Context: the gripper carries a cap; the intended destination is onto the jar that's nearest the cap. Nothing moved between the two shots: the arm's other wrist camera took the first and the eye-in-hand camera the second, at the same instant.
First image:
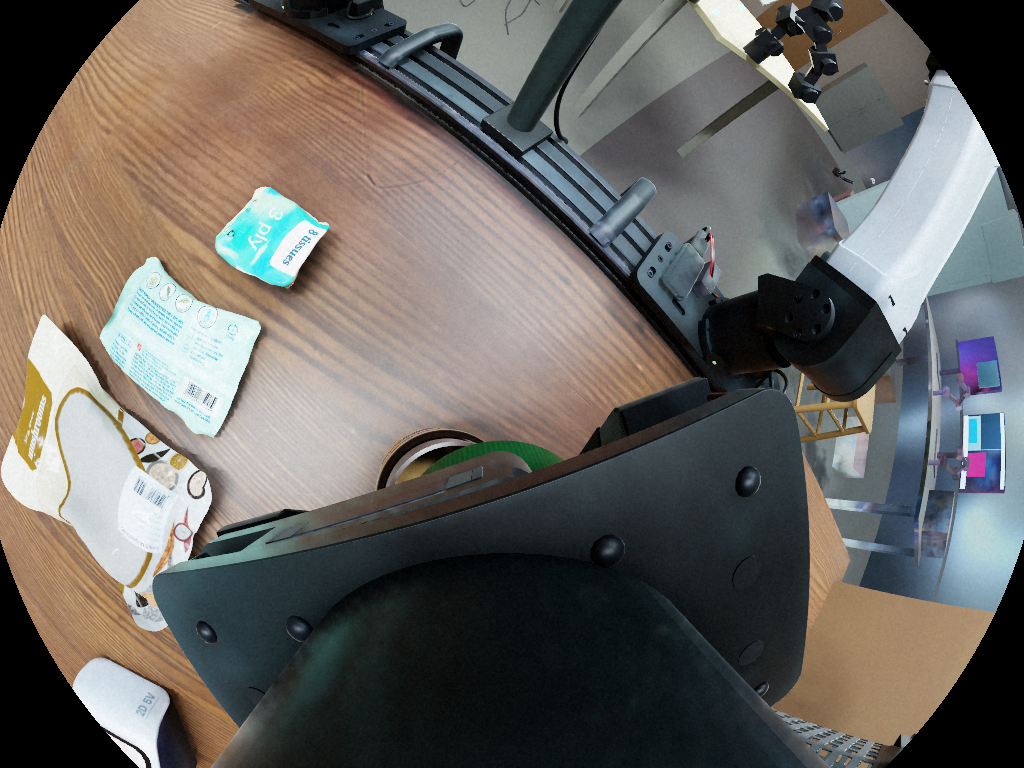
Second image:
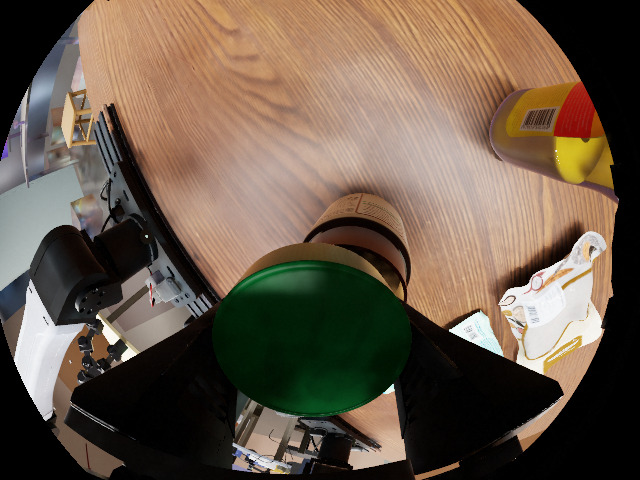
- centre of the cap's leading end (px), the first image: (498, 525)
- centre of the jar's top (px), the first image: (456, 512)
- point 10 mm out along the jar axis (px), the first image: (461, 518)
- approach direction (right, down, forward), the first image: [-0.33, 0.09, 0.94]
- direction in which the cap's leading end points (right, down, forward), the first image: [-0.15, -0.25, 0.96]
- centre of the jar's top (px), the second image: (346, 298)
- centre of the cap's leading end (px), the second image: (312, 323)
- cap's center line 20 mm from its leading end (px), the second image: (311, 354)
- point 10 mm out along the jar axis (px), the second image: (342, 312)
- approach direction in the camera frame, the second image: [0.26, -0.42, 0.87]
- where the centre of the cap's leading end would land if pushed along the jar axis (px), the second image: (325, 290)
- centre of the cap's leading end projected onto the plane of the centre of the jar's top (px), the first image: (481, 510)
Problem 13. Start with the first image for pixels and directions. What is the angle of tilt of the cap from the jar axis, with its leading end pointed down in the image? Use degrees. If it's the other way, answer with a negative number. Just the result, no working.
-20
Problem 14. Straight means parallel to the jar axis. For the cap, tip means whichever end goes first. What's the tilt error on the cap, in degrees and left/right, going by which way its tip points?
10° right
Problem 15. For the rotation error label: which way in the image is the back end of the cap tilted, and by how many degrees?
Left, 10°
